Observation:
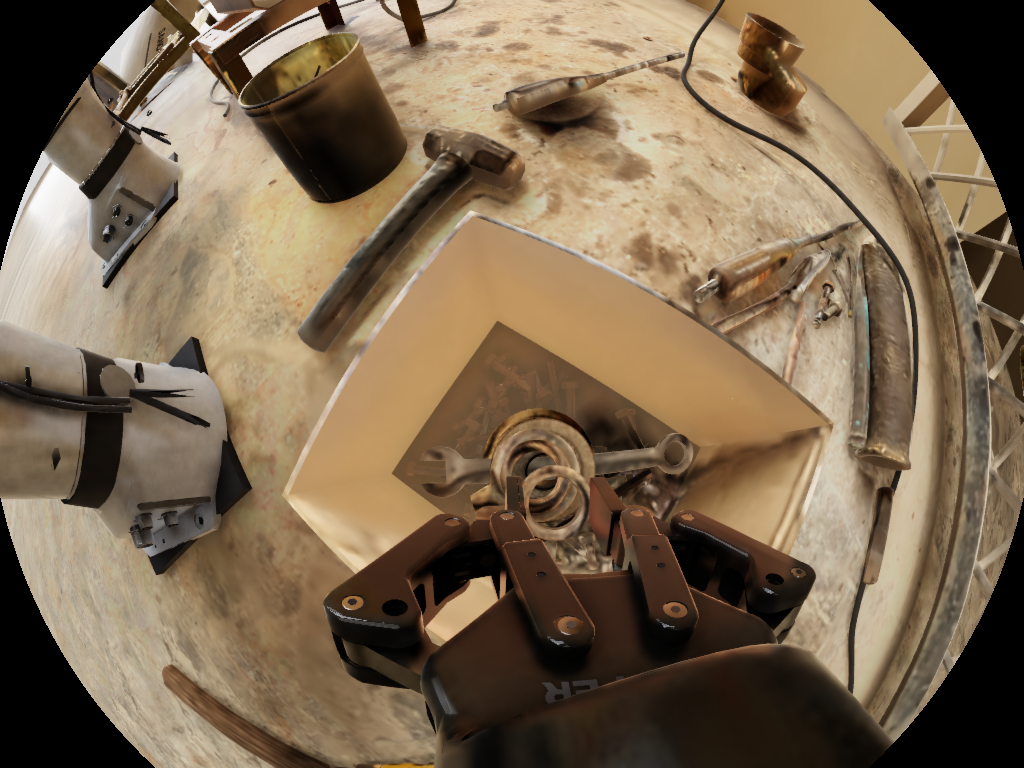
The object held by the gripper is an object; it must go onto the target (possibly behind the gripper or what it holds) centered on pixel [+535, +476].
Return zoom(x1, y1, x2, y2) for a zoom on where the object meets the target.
zoom(470, 390, 670, 590)
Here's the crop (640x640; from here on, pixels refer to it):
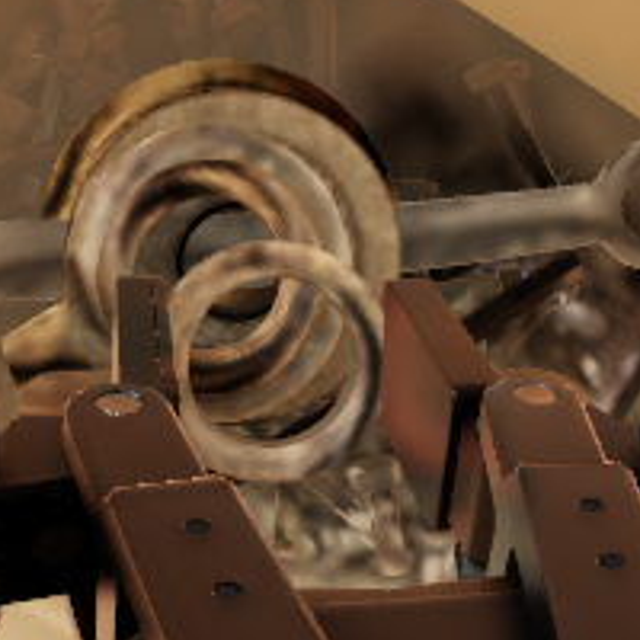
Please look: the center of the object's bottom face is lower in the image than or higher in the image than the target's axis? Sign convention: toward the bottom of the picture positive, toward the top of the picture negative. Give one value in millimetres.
+12.2
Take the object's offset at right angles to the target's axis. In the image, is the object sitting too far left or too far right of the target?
Right
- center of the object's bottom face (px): (268, 359)
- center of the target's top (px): (208, 278)
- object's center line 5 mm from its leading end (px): (273, 363)
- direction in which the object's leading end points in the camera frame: [-0.04, 0.20, 0.98]
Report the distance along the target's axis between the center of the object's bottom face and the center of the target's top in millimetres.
Can't tell exactly from nearly end-on: about 0 to 12 mm. A look from the side would settle it.
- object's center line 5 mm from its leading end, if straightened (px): (271, 363)
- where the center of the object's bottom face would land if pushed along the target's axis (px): (266, 356)
